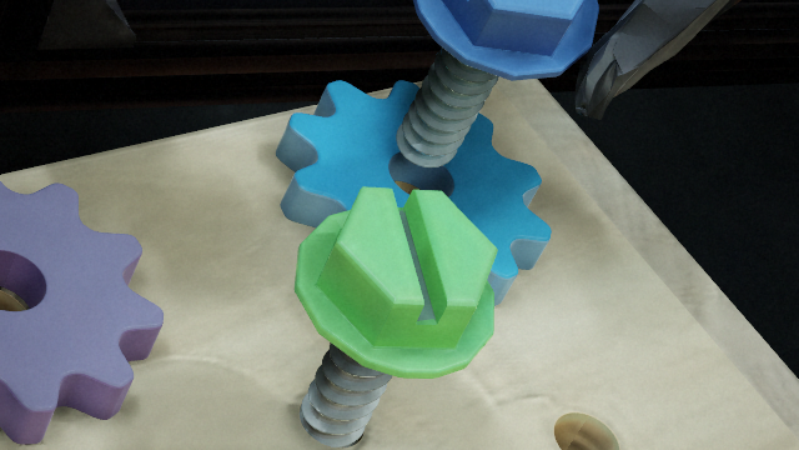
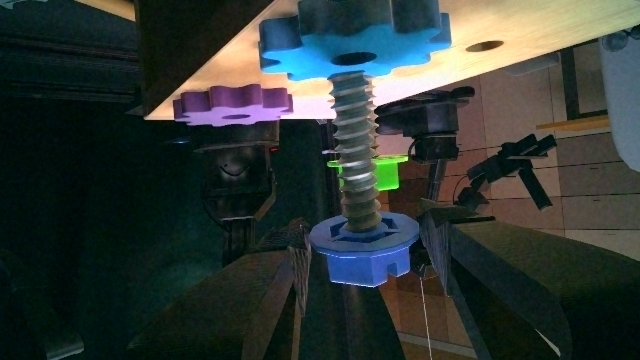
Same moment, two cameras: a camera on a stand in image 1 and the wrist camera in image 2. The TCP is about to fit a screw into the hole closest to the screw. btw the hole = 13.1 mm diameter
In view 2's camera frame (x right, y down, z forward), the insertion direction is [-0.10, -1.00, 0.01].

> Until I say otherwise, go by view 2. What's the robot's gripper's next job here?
Tilt the screw's tail end 14 degrees toward the viewer, pivoting on its leading end. Shift the screw 3 mm to the right and 3 mm away from the viewer. Then slide it straight in.
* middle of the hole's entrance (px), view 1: (421, 175)
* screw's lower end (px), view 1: (421, 146)
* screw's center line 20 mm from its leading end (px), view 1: (453, 86)
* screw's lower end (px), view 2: (345, 71)
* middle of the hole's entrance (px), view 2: (353, 59)
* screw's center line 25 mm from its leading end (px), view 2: (354, 159)
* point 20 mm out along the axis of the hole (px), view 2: (360, 129)
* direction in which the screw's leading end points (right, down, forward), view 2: [-0.12, -0.96, -0.24]
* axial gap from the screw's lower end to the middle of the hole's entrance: 4 mm
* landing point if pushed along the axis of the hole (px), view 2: (344, 57)
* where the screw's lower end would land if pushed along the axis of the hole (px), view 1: (413, 161)

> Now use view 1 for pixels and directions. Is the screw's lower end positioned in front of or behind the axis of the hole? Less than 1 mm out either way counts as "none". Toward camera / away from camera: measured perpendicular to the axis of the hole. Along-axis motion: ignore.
behind

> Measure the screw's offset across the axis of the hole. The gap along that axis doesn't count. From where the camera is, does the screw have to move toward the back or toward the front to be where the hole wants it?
front
